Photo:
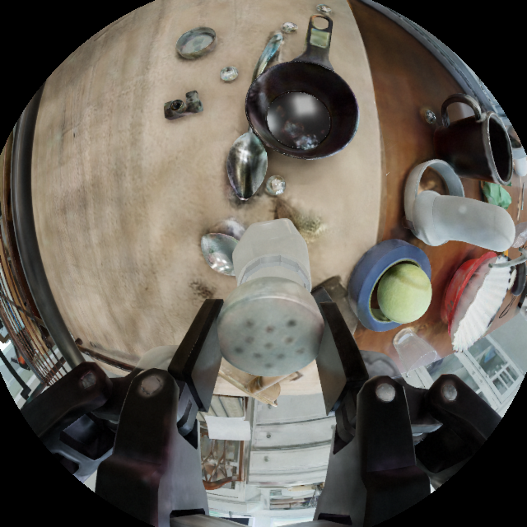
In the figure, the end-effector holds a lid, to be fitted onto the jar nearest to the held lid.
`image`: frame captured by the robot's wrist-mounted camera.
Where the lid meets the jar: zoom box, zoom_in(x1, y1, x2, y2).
zoom_in(190, 210, 360, 380)
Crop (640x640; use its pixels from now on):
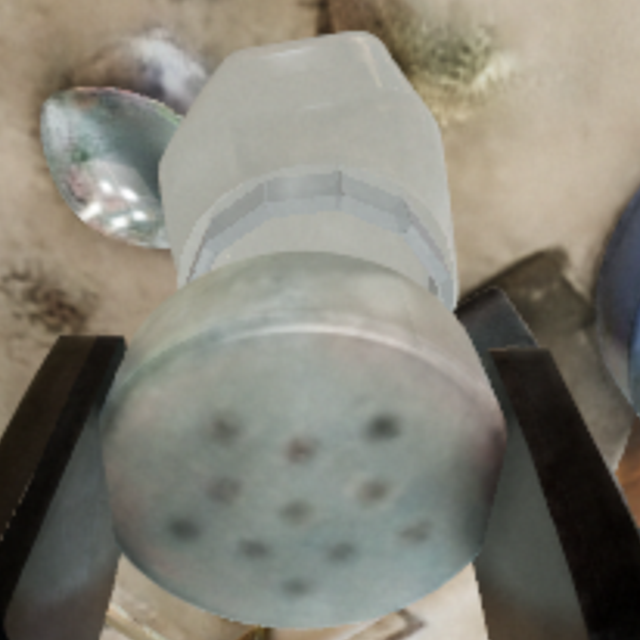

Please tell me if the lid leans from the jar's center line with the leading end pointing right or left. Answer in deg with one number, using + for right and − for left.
0

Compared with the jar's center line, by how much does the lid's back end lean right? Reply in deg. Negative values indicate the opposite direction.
0

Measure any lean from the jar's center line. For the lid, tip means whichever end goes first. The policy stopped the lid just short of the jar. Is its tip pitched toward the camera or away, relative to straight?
Its tip is pitched away from the camera.

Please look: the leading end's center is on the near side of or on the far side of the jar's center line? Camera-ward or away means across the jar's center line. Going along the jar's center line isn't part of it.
far side

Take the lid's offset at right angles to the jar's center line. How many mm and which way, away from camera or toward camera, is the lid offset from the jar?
2.7 mm away from the camera.

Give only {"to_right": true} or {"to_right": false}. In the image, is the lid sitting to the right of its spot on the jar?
{"to_right": false}

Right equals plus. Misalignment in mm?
-2.3 mm
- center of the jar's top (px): (318, 325)
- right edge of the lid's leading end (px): (480, 406)
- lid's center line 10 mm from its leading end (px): (299, 468)
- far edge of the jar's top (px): (318, 433)
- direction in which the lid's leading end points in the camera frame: [0.03, -0.31, 0.95]
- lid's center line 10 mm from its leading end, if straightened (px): (298, 472)
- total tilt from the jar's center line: 3°
